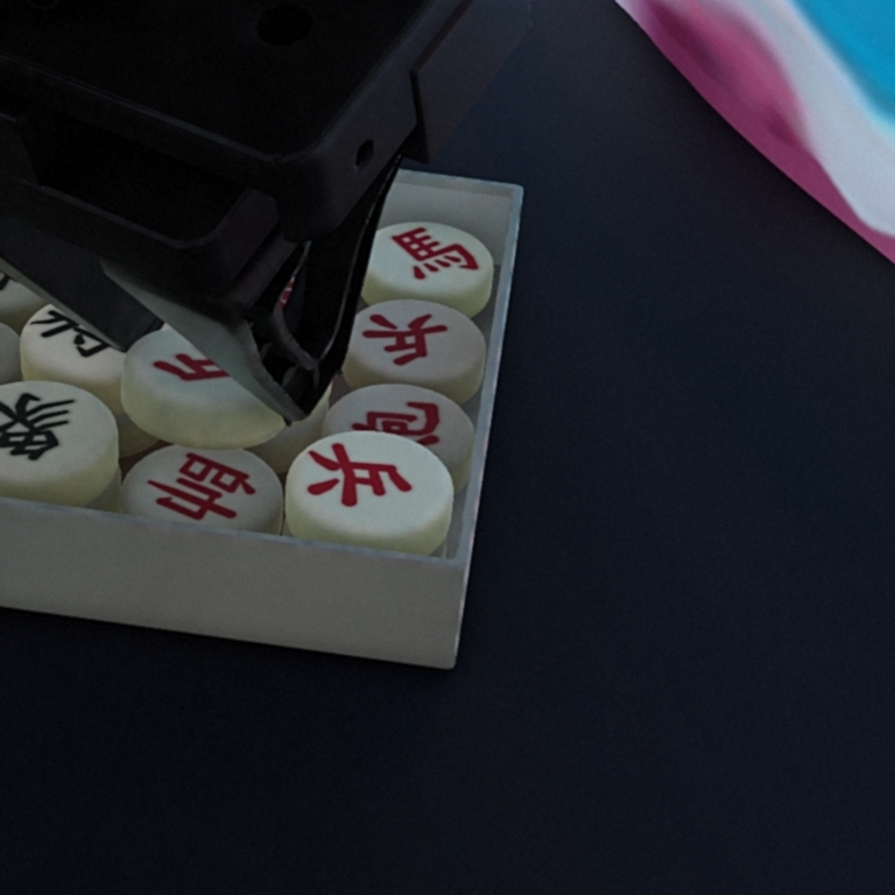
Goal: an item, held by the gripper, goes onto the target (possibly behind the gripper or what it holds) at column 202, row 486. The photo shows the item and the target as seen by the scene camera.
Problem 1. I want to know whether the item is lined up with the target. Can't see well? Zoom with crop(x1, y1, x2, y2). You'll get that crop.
crop(40, 330, 330, 620)
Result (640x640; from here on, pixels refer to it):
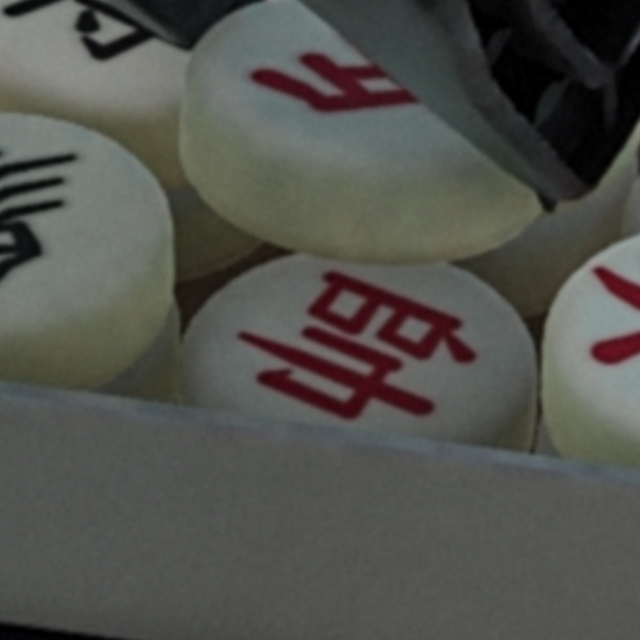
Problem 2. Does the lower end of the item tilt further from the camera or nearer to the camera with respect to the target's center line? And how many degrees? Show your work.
If it were straight, the item would be seen about 53° from end-on
It's seen about 60° from end-on
Its top leans 60 - 53 = 7° further from the camera, so its lower end points nearer to the camera
So: nearer, 7°
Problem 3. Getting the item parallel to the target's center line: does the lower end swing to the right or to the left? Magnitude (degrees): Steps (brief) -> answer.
Lower end at (364, 180)
10 mm back along its center line: (379, 57)
If it were straight, that would be at (366, 66)
The difference has a component of 12.9 px to the right
At about 14.37 px/mm, that's 12.9 / 14.37 = 0.9 mm
Its top leans asin(0.9 / 10) = 5° that way, so its lower end points to the left
So: right, 5°
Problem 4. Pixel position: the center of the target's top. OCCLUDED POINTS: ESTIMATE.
(358, 346)
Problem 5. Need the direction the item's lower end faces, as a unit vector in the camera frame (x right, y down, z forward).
[-0.17, 0.85, 0.50]
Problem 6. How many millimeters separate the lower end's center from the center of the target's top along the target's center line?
15.5 mm
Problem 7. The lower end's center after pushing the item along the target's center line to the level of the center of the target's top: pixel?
(362, 346)
